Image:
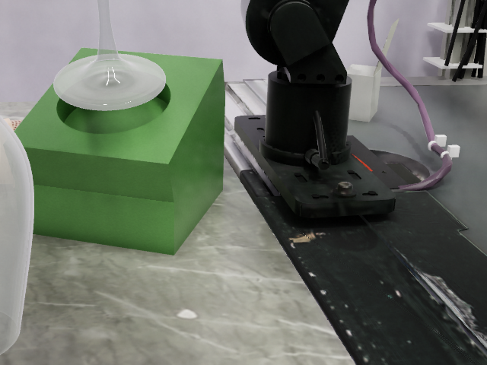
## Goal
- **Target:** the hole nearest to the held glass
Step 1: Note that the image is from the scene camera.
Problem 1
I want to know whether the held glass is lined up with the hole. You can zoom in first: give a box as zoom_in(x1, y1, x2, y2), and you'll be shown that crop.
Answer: zoom_in(0, 0, 240, 240)
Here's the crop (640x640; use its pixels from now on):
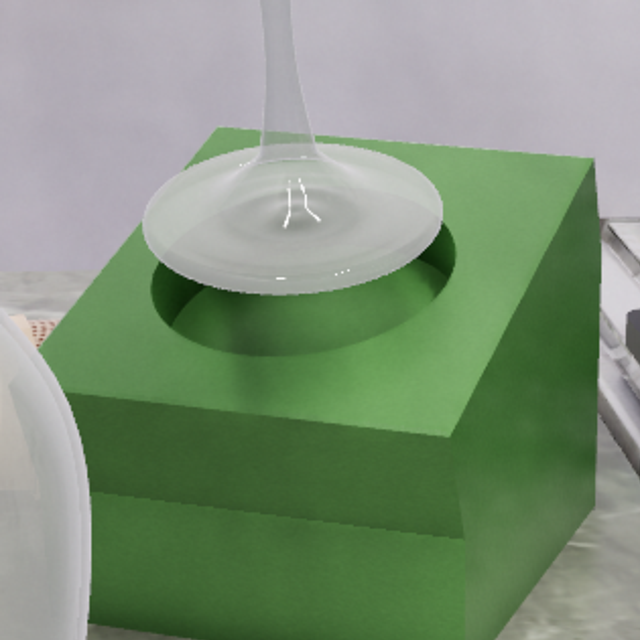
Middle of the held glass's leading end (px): (295,224)
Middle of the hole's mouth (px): (304,266)
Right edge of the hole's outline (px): (454,241)
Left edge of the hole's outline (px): (151,293)
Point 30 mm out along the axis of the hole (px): (283,157)
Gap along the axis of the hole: 12 mm
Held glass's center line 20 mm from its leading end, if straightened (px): (280,150)
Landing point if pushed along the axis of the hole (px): (303,265)
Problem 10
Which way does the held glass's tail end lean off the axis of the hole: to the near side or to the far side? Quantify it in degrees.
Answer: Far side, 3°
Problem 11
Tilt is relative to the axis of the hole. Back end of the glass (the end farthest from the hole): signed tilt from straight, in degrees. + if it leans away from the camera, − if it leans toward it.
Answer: 3°
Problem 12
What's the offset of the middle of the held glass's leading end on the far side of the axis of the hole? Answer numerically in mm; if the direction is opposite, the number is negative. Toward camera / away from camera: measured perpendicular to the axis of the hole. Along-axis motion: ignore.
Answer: 1
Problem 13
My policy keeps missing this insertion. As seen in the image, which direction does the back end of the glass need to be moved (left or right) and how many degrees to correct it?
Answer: Left, 5 degrees
